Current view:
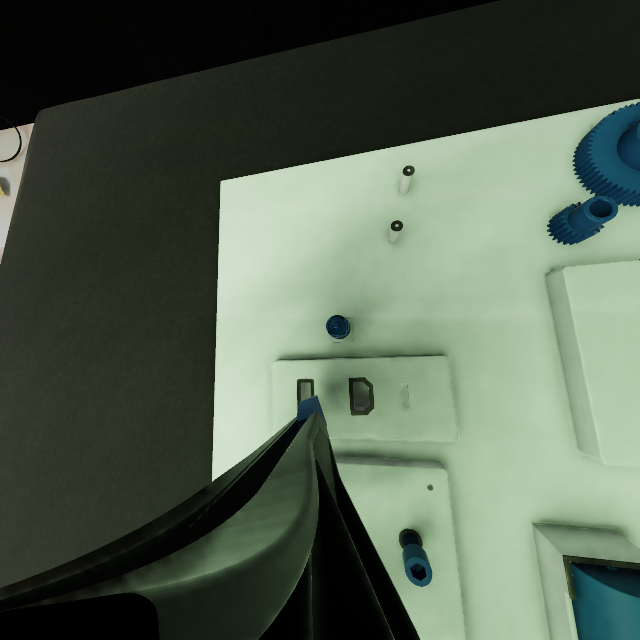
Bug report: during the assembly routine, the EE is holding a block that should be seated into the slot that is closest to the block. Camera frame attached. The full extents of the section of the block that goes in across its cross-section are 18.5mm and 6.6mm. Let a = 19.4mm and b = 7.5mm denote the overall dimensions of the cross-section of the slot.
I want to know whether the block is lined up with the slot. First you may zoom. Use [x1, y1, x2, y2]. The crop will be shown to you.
[280, 360, 380, 460]
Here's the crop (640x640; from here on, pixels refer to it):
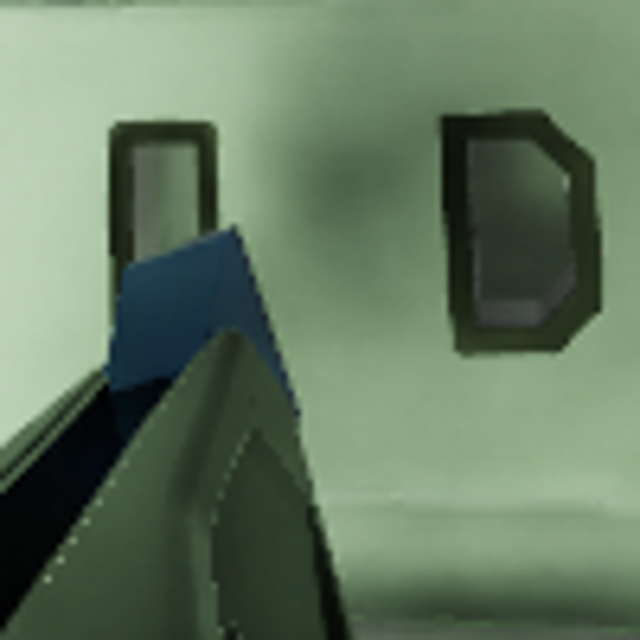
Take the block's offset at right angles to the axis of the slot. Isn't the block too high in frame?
No
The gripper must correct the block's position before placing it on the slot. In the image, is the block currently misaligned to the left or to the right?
To the right
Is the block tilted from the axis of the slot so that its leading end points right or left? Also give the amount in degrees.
0°
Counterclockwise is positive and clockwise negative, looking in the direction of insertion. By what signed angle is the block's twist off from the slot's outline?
+17°
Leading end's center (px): (237, 328)
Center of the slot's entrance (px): (164, 238)
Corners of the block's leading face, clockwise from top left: (174, 243), (237, 224), (301, 415), (237, 434)
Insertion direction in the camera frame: [0.19, 0.13, 0.97]
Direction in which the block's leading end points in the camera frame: [0.19, 0.07, 0.98]
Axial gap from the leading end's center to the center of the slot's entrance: 11.8 mm
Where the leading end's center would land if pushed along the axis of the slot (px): (260, 297)
